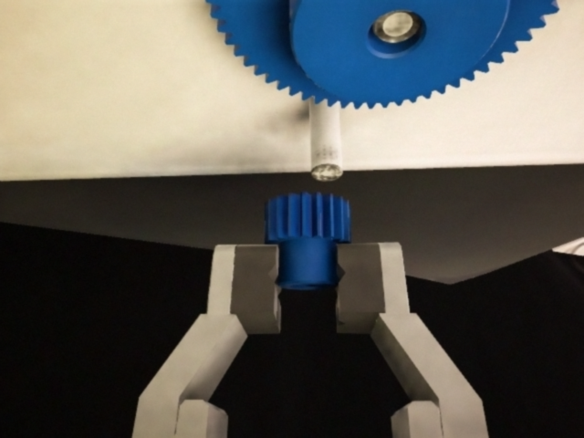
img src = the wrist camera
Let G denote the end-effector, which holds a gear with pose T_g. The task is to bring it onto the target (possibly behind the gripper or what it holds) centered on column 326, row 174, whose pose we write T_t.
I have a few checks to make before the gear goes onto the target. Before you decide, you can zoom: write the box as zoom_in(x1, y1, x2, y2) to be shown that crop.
zoom_in(190, 110, 380, 300)
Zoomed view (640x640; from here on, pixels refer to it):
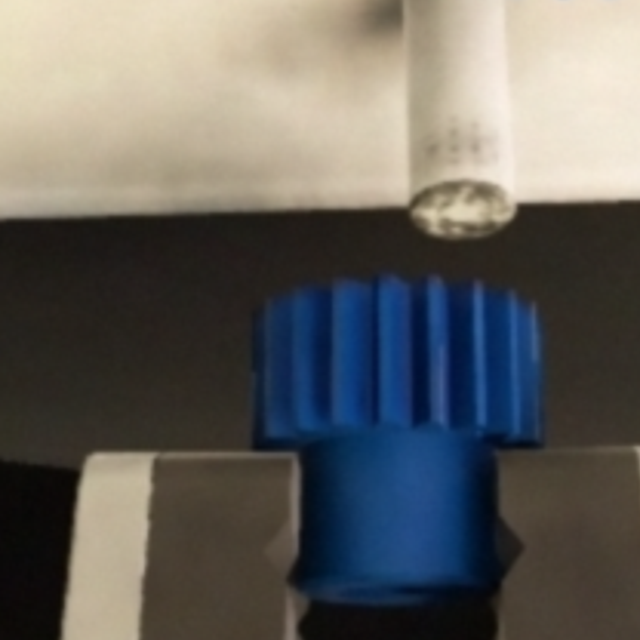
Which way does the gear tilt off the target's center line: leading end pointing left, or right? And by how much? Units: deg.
1° right
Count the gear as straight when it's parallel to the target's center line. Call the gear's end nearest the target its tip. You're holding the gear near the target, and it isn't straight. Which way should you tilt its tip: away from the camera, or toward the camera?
away
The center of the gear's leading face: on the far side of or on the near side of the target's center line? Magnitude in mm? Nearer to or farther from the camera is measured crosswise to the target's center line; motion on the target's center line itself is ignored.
9 mm to the far side
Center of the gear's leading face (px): (395, 319)
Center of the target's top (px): (461, 214)
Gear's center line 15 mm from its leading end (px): (397, 514)
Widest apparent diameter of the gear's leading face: 285 px
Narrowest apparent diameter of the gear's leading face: 86 px
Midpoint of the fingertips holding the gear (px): (396, 467)
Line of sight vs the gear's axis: 73°
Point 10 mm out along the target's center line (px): (466, 341)
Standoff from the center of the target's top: 4 mm
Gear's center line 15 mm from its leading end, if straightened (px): (399, 506)
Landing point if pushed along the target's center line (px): (394, 275)
